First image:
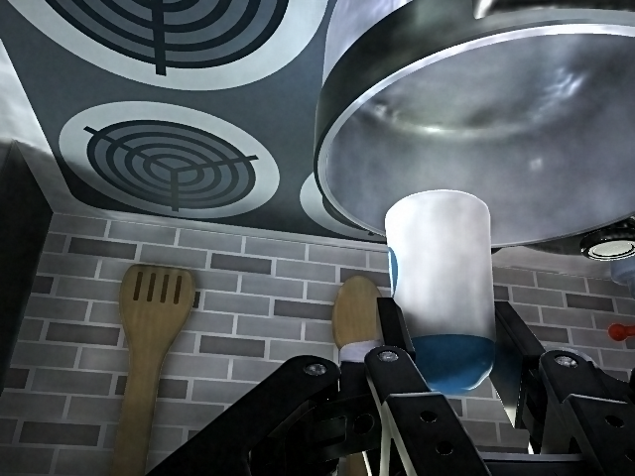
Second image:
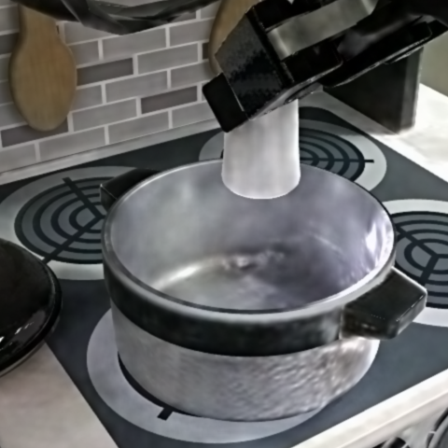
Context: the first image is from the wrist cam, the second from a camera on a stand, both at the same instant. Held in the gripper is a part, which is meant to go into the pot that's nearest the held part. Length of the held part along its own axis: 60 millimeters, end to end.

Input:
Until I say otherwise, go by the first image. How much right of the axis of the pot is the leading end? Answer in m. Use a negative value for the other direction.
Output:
-0.0230
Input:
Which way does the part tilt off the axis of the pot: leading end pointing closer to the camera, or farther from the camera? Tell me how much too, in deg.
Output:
0°
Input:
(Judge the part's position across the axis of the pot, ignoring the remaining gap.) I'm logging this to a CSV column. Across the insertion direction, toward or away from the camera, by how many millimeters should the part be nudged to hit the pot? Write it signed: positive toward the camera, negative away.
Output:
6.7
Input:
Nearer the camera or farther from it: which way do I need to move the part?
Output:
Nearer the camera.
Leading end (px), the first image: (435, 211)
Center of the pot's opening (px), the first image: (505, 174)
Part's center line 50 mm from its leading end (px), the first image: (446, 359)
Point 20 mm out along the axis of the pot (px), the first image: (512, 230)
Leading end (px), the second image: (260, 181)
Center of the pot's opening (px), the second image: (250, 224)
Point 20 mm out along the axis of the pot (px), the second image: (250, 182)
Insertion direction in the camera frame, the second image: [-0.04, 0.87, 0.49]
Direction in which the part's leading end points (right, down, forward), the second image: [-0.03, 0.87, 0.49]
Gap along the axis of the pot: 0.0072 m
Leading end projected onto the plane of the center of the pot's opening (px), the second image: (260, 195)
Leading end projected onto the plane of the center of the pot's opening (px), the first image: (434, 192)
